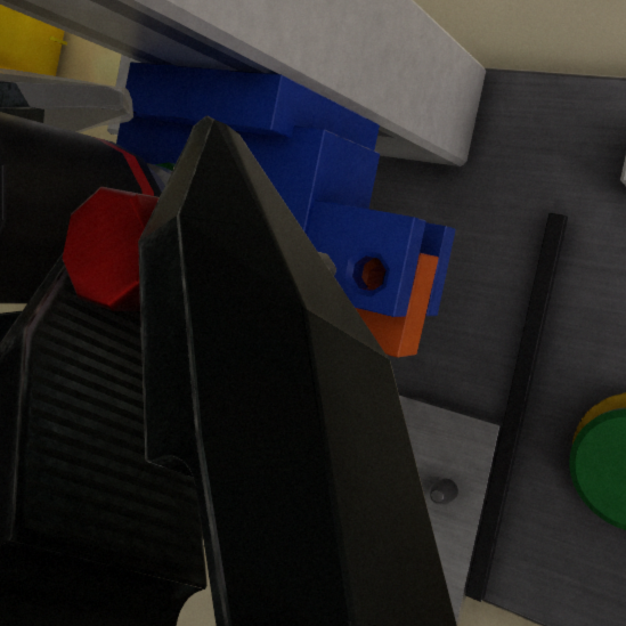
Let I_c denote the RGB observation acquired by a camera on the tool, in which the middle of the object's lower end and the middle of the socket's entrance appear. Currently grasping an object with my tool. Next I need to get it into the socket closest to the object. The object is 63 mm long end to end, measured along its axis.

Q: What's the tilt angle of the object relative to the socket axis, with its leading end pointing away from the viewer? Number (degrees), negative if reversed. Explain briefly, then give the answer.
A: Leading end at (330, 269)
50 mm back along its center line: (165, 253)
If it were straight, that would be at (181, 255)
The difference has a component of 16.2 px away from the viewer
At about 5.92 px/mm, that's 16.2 / 5.92 = 2.7 mm
Its rear end leans asin(2.7 / 50) = 3° that way, so its leading end points toward the viewer
Final answer: -3
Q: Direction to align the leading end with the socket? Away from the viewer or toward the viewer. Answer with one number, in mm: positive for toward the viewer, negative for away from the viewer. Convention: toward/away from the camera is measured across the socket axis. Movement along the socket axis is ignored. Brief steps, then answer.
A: Leading end at (330, 269), socket at (367, 273)
Gap along the axis ≈ 29.1 mm
Pushed straight in, it lands at (385, 275)
Its miss has a component of 18.9 px toward the viewer
Scale that way ≈ 4.37 px/mm
Offset = 18.9 / 4.37 = 4.3 mm
Final answer: -4.3
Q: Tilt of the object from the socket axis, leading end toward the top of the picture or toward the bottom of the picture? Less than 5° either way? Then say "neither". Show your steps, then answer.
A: Leading end at (330, 269)
50 mm back along its center line: (165, 253)
If it were straight, that would be at (181, 255)
The difference has a component of 0.3 px toward the top of the picture
At about 7.22 px/mm, that's 0.3 / 7.22 = 0.0 mm
Its rear end leans asin(0.0 / 50) = 0° that way
Final answer: neither
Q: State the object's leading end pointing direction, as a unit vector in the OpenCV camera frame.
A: [0.60, 0.07, 0.80]
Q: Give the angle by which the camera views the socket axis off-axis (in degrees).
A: 22°
